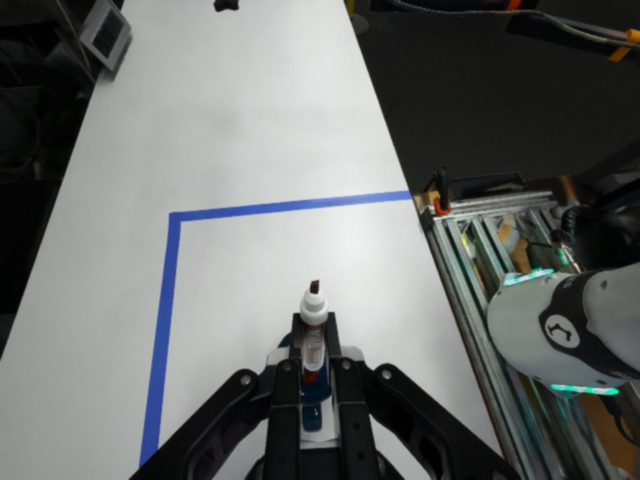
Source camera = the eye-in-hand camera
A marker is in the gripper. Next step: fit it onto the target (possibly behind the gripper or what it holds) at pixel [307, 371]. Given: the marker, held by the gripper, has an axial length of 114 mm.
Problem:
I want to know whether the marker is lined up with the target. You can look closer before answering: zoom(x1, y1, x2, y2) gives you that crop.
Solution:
zoom(250, 300, 350, 400)
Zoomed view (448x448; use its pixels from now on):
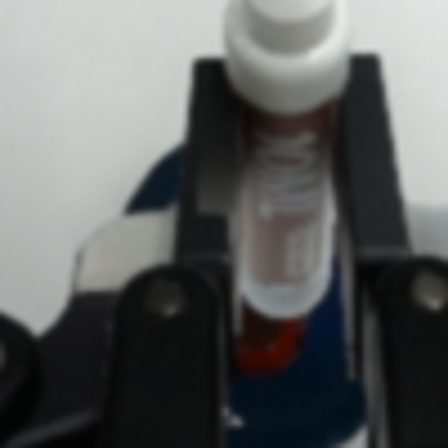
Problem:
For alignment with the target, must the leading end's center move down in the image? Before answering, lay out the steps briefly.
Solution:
Leading end at (283, 269), target at (257, 322)
Gap along the axis ≈ 4.0 mm
Pushed straight on, it lands at (283, 268)
Its miss has a component of 54.0 px up in the image
Scale that way ≈ 5.8 px/mm
Offset = 54.0 / 5.8 = 9.3 mm
=> yes
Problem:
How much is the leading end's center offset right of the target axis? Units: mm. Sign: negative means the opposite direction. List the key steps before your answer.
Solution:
Leading end at (283, 269), target at (257, 322)
Gap along the axis ≈ 4.0 mm
Pushed straight on, it lands at (283, 268)
Its miss has a component of 25.2 px right
Scale that way ≈ 5.17 px/mm
Offset = 25.2 / 5.17 = 4.9 mm
=> 4.9
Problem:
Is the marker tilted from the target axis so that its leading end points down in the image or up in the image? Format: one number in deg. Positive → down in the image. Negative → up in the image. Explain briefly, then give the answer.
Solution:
Leading end at (283, 269)
50 mm back along its center line: (285, 154)
If it were straight, that would be at (285, 283)
The difference has a component of 128.9 px up in the image
At about 7.05 px/mm, that's 128.9 / 7.05 = 18.3 mm
Its back end leans asin(18.3 / 50) = 21° that way, so its leading end points down in the image
=> 21
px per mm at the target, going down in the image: 5.9
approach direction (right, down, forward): [-0.03, 0.41, 0.91]
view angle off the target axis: 4 deg
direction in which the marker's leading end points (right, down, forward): [-0.03, 0.71, 0.70]
